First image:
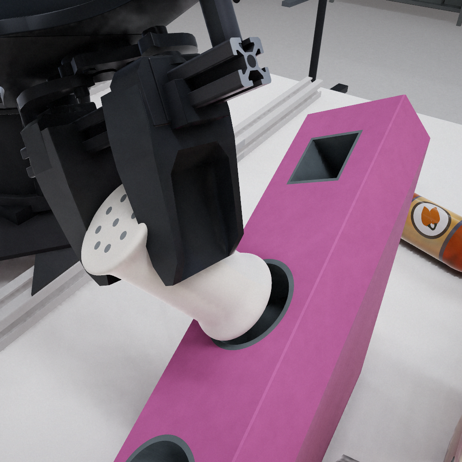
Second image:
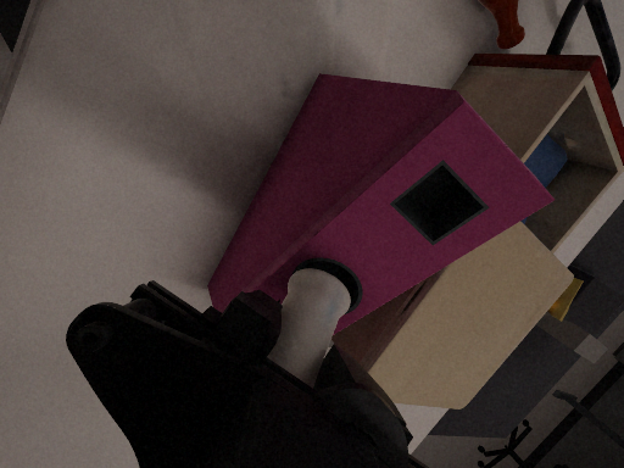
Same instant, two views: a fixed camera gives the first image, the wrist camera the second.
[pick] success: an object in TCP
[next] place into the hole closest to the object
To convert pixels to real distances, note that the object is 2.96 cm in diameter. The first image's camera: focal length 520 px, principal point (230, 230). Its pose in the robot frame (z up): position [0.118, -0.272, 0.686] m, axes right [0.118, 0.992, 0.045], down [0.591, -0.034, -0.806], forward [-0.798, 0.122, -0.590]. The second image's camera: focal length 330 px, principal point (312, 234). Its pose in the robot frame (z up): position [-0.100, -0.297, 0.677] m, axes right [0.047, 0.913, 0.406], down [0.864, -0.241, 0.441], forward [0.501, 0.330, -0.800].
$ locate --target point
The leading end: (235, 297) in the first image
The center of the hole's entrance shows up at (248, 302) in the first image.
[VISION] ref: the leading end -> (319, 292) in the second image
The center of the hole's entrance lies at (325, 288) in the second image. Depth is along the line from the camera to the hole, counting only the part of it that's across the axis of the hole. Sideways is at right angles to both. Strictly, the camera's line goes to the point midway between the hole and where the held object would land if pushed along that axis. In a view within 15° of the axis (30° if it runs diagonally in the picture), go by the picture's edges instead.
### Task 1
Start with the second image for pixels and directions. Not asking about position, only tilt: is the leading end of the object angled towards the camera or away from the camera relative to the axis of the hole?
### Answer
towards
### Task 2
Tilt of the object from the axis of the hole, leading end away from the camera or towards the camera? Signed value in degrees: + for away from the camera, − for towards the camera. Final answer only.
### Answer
-8
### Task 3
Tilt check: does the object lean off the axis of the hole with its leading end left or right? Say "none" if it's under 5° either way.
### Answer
none
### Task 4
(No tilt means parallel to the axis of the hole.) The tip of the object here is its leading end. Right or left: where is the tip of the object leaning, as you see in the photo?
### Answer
right
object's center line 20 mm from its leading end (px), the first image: (192, 270)
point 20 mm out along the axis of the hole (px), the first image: (210, 267)
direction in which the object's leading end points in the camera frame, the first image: [0.65, 0.48, 0.59]
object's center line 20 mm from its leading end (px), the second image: (303, 327)
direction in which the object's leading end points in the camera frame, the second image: [0.35, -0.58, 0.74]
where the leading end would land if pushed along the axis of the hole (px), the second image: (321, 286)
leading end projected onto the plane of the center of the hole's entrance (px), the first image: (243, 304)
